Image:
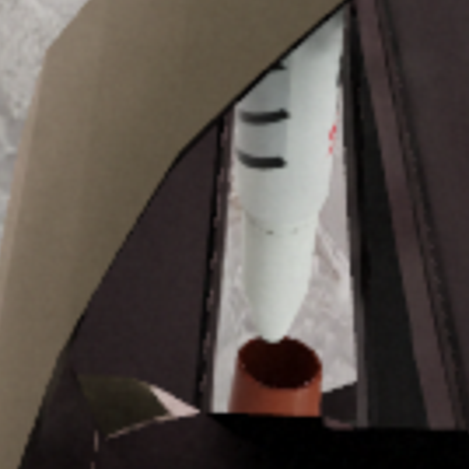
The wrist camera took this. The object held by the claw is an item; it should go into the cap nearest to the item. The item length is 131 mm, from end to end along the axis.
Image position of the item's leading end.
[270, 338]

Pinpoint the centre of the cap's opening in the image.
[279, 362]

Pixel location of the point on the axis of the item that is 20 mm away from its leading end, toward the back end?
[277, 246]

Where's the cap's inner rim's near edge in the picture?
[276, 387]

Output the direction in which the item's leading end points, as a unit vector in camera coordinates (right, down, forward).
[0.00, 0.74, 0.67]

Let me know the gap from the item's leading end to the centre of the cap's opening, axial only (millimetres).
5 mm

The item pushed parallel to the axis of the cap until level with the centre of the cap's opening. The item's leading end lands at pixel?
[266, 371]

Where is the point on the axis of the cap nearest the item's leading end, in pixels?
[283, 329]

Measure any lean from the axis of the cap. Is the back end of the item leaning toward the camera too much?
Yes

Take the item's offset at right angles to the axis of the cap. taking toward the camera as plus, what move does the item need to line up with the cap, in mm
-2 mm

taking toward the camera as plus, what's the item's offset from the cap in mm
+2 mm
